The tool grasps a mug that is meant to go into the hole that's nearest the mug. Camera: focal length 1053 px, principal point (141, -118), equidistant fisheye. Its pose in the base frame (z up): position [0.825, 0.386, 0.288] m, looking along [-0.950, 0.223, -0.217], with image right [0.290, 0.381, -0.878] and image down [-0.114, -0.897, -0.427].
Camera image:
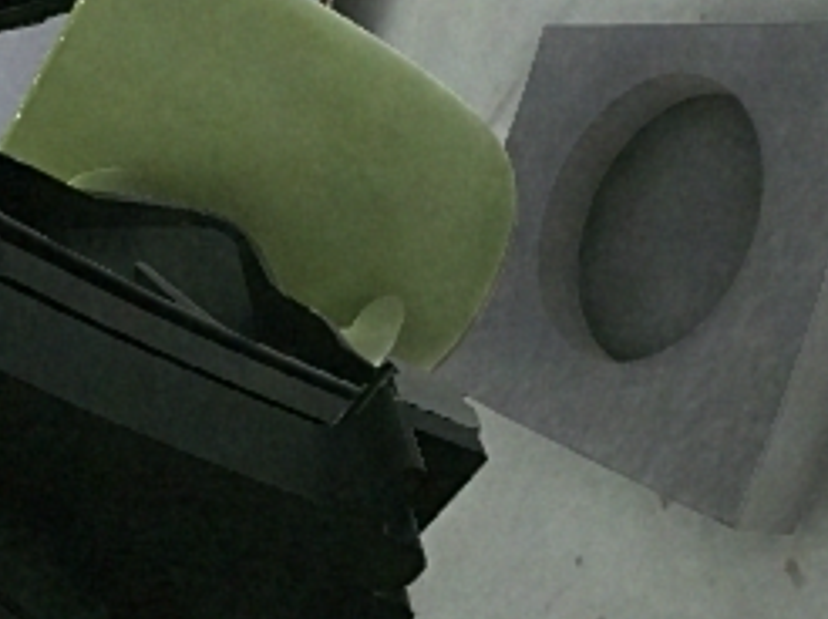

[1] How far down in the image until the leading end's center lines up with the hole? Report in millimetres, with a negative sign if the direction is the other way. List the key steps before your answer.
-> Leading end at (448, 276), hole at (641, 214)
Gap along the axis ≈ 42.1 mm
Pushed straight in, it lands at (573, 317)
Its miss has a component of 120.2 px down in the image
Scale that way ≈ 4.08 px/mm
Offset = 120.2 / 4.08 = 29.5 mm
Answer: -29.5
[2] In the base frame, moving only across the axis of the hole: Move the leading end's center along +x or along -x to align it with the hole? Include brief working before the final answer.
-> Move down in the image ≈ -29.4 mm, along [-0.05, -1.00, 0.00]
Move farther from the camera ≈ -9.3 mm, along [-1.00, 0.05, 0.00]
x: -29.4 × -0.05 + -9.3 × -1.0 = 10.8 mm
Answer: +x
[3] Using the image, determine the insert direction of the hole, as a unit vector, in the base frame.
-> [0.00, 0.00, -1.00]
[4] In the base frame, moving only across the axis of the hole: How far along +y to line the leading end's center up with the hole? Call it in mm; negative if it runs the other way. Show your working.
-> Move down in the image ≈ -29.4 mm, along [-0.05, -1.00, 0.00]
Move farther from the camera ≈ -9.3 mm, along [-1.00, 0.05, 0.00]
y: -29.4 × -1.0 + -9.3 × 0.05 = 28.9 mm
Answer: 28.9
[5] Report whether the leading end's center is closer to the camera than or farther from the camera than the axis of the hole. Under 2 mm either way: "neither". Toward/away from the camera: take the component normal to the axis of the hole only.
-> Farther
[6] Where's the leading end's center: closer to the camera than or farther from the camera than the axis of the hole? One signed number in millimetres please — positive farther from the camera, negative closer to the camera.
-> 9.3
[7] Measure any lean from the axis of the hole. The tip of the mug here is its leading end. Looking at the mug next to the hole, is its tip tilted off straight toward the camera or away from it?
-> Its tip is tilted off toward the camera.
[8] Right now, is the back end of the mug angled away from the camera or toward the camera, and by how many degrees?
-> Away from the camera, 15 degrees
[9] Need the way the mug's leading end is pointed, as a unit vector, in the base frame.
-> [0.25, -0.10, -0.96]
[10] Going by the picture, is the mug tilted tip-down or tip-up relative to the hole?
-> tip-down
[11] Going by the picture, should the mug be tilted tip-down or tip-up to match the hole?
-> tip-up
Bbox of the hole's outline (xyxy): [537, 72, 762, 362]
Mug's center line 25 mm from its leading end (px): (356, 231)
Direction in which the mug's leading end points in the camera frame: [0.88, 0.48, -0.05]
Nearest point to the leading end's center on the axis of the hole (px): (520, 163)
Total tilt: 15°
